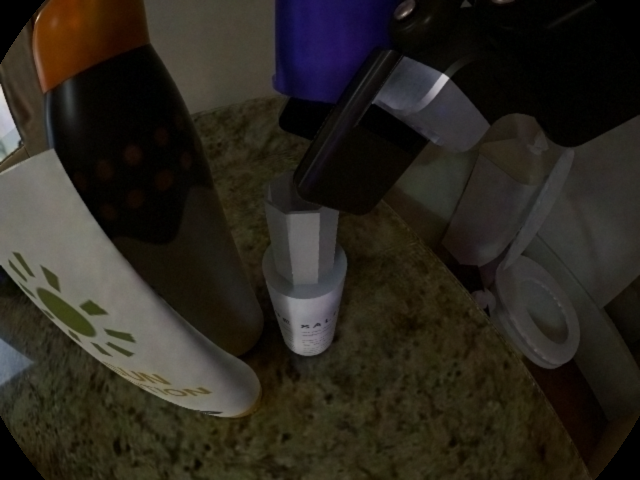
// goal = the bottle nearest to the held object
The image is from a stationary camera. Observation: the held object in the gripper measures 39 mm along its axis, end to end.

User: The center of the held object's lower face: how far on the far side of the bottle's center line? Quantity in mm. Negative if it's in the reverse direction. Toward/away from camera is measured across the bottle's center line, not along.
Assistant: 8
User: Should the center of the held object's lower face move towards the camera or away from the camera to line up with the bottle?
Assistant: towards
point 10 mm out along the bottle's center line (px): (300, 160)
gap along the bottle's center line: 30 mm
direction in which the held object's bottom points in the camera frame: [-0.03, 0.65, 0.76]
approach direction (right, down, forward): [-0.02, 0.66, 0.75]
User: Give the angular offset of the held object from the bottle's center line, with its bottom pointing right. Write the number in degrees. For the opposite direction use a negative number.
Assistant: -1
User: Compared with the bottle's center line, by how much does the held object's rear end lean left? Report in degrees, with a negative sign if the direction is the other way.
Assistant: -1
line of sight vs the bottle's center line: 53 degrees
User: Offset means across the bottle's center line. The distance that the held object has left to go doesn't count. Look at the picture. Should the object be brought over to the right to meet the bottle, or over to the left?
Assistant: left
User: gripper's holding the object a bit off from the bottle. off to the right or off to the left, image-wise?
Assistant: to the right
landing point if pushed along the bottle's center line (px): (333, 174)
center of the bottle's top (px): (301, 188)
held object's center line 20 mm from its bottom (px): (344, 13)
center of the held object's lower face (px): (339, 85)
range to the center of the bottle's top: 7.6 cm
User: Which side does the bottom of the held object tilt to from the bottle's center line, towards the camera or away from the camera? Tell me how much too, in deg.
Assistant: away, 1 degree
